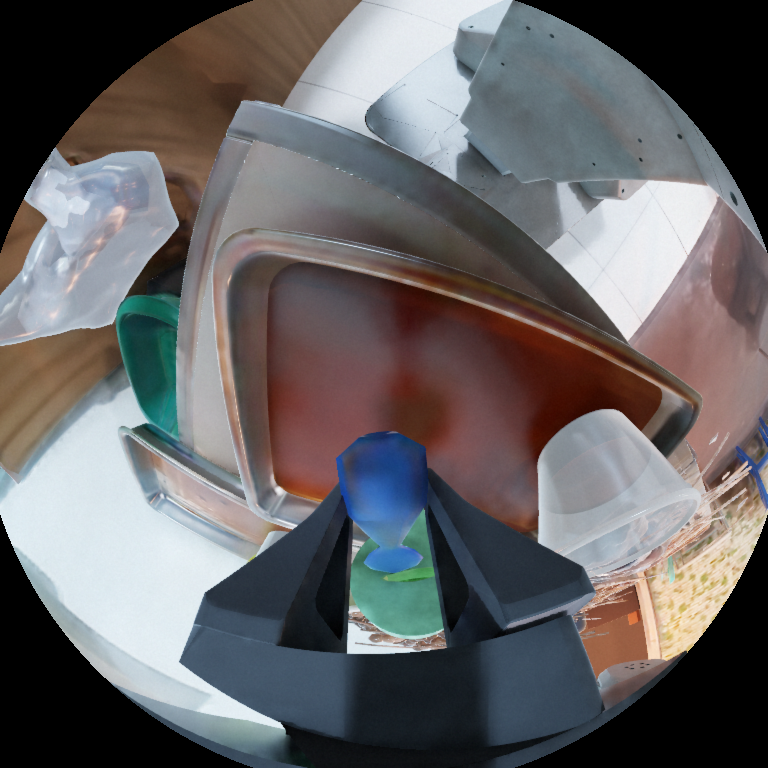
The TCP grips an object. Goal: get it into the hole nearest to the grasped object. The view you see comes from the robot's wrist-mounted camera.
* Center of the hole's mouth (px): [414, 575]
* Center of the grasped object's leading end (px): [394, 570]
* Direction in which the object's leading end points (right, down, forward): [0.06, 0.82, 0.57]
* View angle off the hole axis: 16°
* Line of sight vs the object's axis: 17°
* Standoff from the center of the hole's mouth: 1.4 mm
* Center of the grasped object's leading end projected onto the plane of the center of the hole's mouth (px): [394, 571]
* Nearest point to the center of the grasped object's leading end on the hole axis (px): [414, 574]

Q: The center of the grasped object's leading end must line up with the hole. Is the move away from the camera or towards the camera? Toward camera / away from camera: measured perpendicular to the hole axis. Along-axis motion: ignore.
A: Towards

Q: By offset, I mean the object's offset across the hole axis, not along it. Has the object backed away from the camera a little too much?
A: Yes

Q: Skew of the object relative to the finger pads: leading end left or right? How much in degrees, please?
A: 1° right
